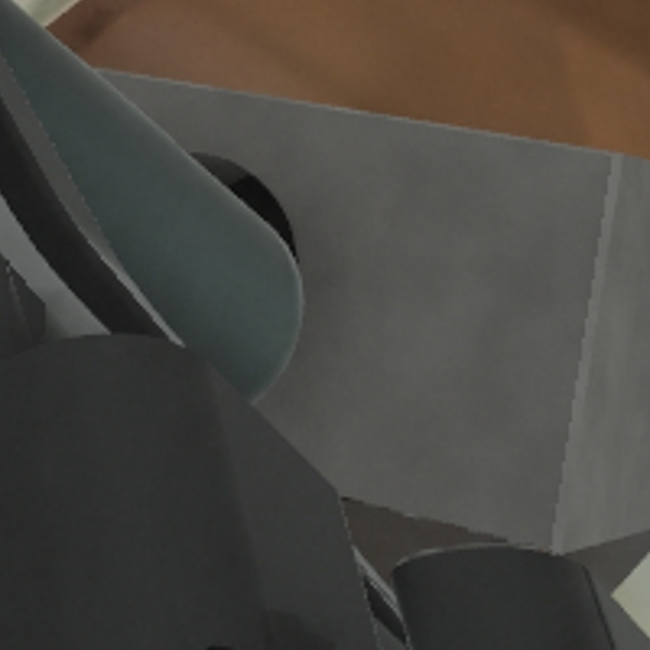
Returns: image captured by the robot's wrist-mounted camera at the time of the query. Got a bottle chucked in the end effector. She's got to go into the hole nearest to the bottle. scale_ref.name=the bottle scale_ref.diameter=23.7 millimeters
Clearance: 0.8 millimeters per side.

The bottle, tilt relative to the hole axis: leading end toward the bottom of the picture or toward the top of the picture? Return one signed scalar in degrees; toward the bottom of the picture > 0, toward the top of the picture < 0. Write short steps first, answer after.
Leading end at [200, 322]
10 mm back along its center line: [155, 287]
If it were straight, that would be at [158, 321]
The difference has a component of 33.6 px toward the top of the picture
At about 10.48 px/mm, that's 33.6 / 10.48 = 3.2 mm
Its rear end leans asin(3.2 / 10) = 19° that way, so its leading end points toward the bottom of the picture
Answer: 19
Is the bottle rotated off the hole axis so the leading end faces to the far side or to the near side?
near side
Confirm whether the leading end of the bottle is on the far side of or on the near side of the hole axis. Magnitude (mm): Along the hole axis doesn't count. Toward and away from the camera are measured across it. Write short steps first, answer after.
Leading end at [200, 322], hole at [187, 272]
Gap along the axis ≈ 13.3 mm
Pushed straight in, it lands at [251, 323]
Its miss has a component of 65.4 px to the near side
Scale that way ≈ 8.79 px/mm
Offset = 65.4 / 8.79 = 7.4 mm
Answer: 7.4 mm to the near side
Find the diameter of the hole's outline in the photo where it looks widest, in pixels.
240
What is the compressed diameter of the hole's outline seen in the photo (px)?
217
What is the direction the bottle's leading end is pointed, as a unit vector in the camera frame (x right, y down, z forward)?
[0.52, 0.45, 0.73]
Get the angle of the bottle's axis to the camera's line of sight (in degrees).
33
